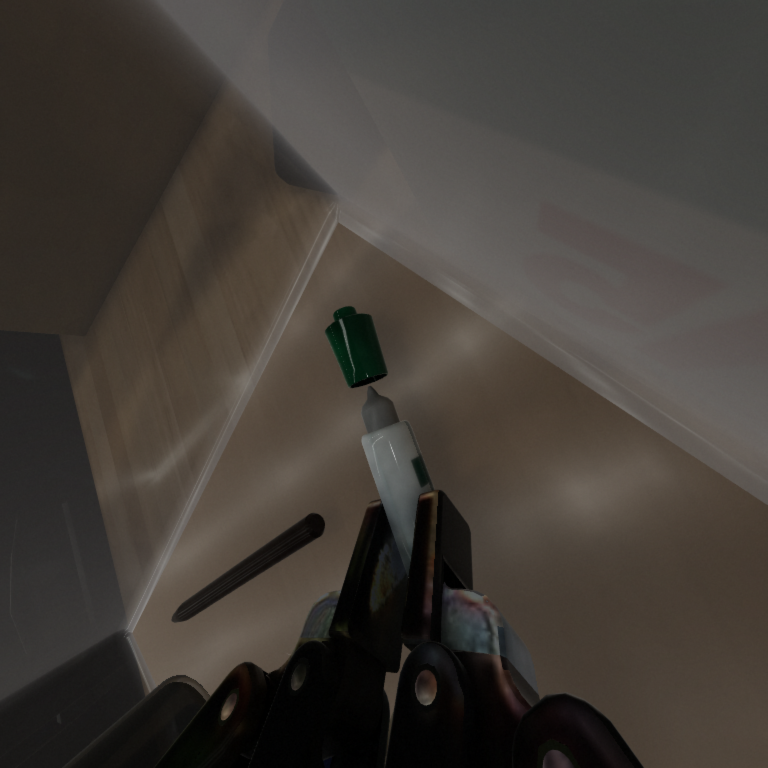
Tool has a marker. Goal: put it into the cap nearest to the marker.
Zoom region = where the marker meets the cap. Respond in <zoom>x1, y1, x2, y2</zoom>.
<zoom>260, 340, 430, 510</zoom>
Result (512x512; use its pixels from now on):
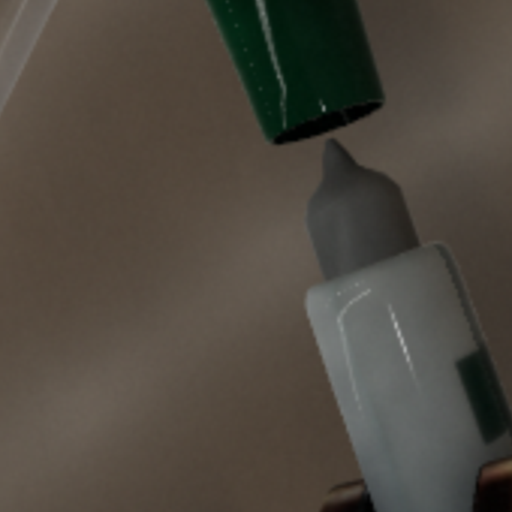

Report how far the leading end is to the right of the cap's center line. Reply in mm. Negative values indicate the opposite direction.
-0.4

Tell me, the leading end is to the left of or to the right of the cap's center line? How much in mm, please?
left, 0.4 mm

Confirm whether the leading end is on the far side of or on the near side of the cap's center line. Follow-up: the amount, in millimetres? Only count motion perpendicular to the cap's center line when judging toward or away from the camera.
Hard to tell from this view: probably between 7.0 mm to the near side and 4.0 mm to the far side. A closer look or another angle would help.
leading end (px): (329, 139)
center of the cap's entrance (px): (327, 123)
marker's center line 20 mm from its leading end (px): (389, 306)
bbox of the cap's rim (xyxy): [272, 101, 381, 144]
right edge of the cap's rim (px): (382, 103)
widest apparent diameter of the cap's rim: 115 px
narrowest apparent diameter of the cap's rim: 17 px
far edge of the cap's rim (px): (330, 131)
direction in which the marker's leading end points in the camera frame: [-0.34, -0.93, 0.14]
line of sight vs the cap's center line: 81 degrees
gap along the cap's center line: 2.1 mm
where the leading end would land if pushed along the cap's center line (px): (323, 121)
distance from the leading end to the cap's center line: 2.4 mm
